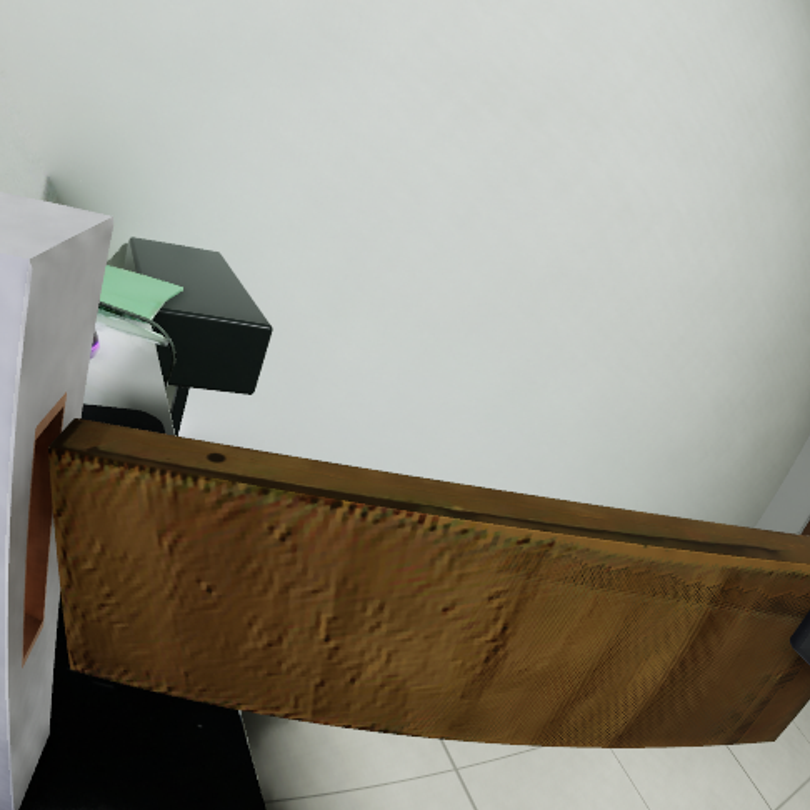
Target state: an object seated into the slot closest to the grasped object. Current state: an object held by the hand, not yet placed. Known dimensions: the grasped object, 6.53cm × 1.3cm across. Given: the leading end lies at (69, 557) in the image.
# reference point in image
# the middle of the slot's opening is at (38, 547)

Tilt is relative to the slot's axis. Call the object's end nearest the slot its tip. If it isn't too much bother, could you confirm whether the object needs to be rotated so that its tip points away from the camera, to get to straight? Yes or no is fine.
No
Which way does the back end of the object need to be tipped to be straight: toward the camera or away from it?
The back end needs to be tipped away from the camera.
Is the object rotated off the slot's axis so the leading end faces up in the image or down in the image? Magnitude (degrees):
down, 4 degrees
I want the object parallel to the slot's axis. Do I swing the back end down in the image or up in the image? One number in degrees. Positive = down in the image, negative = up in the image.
4
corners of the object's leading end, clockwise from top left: (74, 416), (87, 635), (69, 670), (47, 446)
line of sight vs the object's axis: 70 degrees
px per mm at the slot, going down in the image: 4.3
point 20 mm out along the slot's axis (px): (121, 574)
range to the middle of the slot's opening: 14.5 cm
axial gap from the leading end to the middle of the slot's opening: 7.5 mm
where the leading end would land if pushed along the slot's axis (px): (38, 547)
